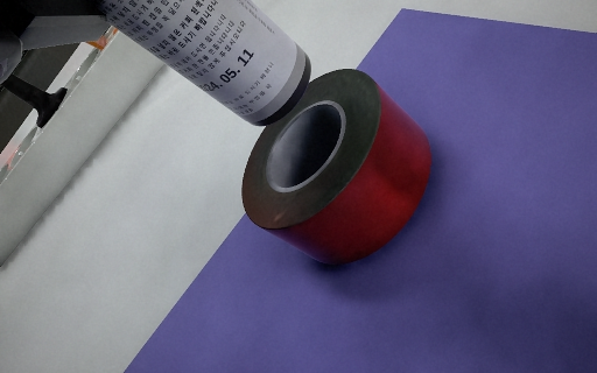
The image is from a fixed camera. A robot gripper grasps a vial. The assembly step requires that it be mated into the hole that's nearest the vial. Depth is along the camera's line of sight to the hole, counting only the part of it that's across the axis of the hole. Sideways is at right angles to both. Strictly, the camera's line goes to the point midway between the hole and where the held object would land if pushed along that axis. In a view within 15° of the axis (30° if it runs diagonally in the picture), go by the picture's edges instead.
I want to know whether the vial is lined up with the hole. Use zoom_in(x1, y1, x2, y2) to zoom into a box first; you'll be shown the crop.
zoom_in(120, 0, 440, 320)
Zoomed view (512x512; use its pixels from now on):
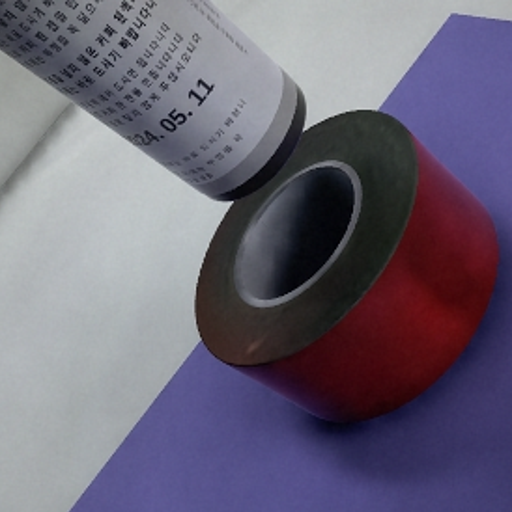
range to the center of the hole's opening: 13.9 cm
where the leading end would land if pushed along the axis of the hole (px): [313, 193]
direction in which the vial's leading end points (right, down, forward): [0.64, 0.43, 0.64]

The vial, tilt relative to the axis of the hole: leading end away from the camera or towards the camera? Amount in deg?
away, 5°

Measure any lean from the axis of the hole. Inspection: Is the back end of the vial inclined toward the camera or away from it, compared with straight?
The back end is inclined 5° toward the camera.
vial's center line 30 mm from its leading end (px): [115, 28]
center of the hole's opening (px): [293, 231]
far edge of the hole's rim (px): [265, 206]
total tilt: 5°
